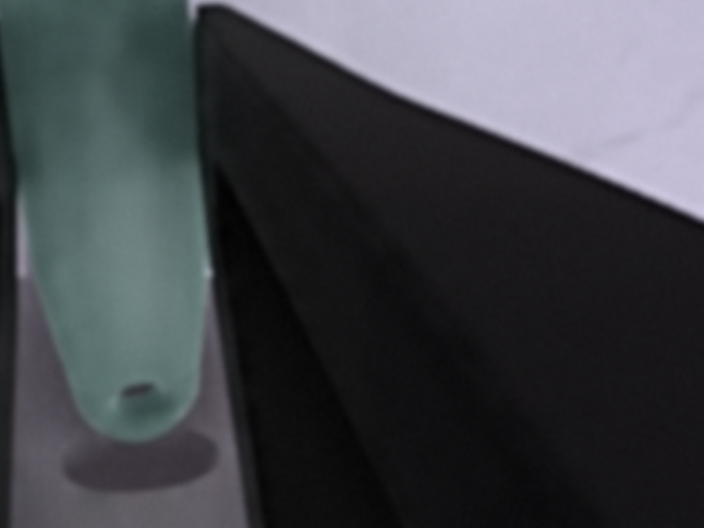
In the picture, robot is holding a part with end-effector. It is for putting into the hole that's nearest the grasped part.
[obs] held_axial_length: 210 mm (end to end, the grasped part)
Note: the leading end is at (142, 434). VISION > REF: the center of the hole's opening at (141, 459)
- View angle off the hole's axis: 32°
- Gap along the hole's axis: 2.3 mm
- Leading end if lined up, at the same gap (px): (143, 449)
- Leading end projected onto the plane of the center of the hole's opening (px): (139, 444)

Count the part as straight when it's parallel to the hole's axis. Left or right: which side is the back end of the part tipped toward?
Left

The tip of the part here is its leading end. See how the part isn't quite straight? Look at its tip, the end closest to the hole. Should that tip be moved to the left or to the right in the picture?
Left

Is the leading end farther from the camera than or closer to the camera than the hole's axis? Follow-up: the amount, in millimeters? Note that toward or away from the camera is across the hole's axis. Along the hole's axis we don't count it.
Farther, 2.1 mm

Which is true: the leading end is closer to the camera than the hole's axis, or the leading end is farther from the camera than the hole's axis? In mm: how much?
Farther, 2.1 mm

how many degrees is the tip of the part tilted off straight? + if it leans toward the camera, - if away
+7°

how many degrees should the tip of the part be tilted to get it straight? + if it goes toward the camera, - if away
-7°
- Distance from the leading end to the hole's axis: 2.2 mm
